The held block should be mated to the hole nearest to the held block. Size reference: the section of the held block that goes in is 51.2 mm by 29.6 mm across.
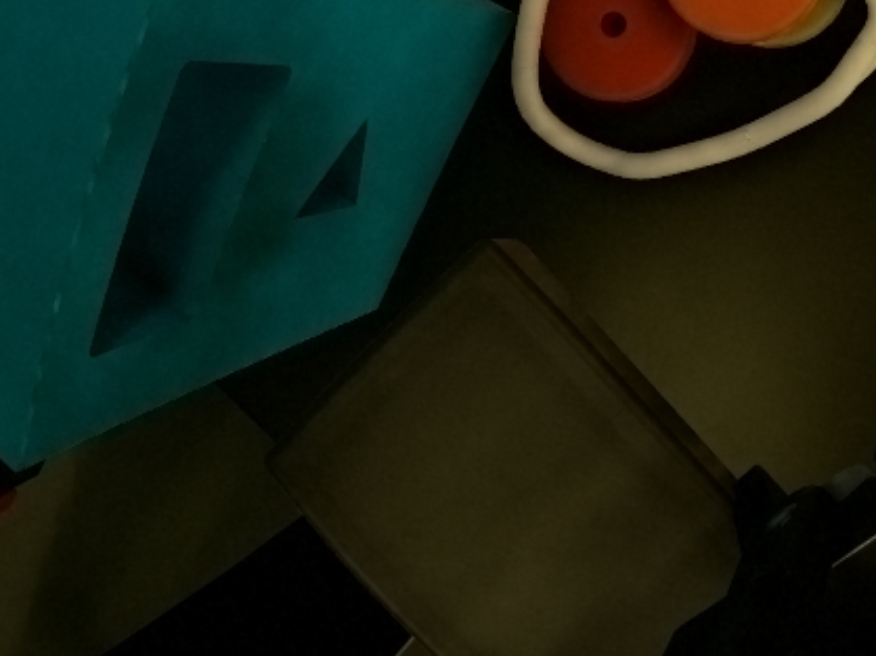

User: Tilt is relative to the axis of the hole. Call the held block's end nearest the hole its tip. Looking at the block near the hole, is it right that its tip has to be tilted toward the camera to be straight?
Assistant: No

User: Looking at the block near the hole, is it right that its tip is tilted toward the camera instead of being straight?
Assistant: Yes

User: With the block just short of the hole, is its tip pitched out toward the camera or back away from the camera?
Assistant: Out toward the camera

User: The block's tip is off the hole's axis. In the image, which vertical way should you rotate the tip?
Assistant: Down

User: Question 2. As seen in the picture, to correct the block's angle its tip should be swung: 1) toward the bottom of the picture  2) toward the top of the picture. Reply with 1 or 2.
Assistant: 1

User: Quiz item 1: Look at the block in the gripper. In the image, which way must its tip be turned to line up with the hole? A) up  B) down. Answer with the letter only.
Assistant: B

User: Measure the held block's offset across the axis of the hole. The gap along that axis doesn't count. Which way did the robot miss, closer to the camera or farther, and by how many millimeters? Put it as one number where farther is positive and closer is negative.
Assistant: +7.3 mm
